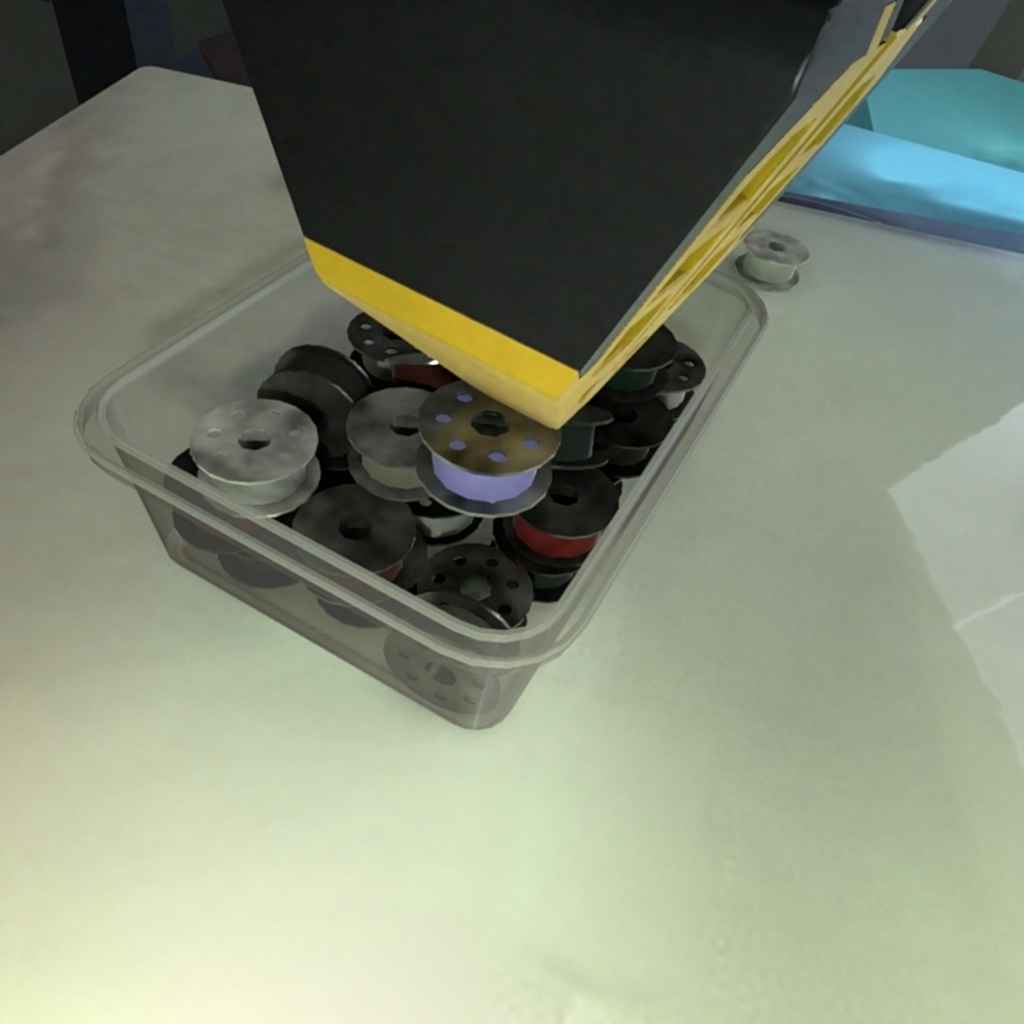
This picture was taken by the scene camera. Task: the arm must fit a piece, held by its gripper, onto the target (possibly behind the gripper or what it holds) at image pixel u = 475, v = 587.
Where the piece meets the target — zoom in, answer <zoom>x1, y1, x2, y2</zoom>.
<zoom>290, 350, 620, 680</zoom>
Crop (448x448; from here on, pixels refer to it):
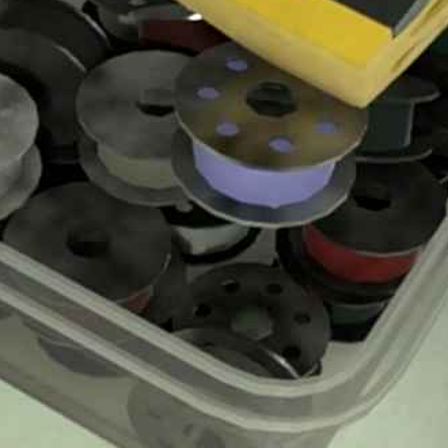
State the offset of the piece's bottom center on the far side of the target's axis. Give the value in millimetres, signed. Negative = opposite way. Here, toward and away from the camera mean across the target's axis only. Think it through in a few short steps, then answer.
Bottom at [263, 159], target at [252, 322]
Gap along the axis ≈ 29.2 mm
Pushed straight on, it lands at [241, 316]
Its miss has a component of 4.4 px farther from the camera
Scale that way ≈ 6.05 px/mm
Offset = 4.4 / 6.05 = 0.7 mm
So: 0.7
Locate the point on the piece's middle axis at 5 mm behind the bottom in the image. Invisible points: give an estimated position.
[268, 126]
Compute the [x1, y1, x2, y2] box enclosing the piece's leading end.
[170, 98, 354, 227]
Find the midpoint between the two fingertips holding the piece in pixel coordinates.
[321, 72]
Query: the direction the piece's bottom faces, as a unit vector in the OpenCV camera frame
[-0.13, 0.68, 0.72]
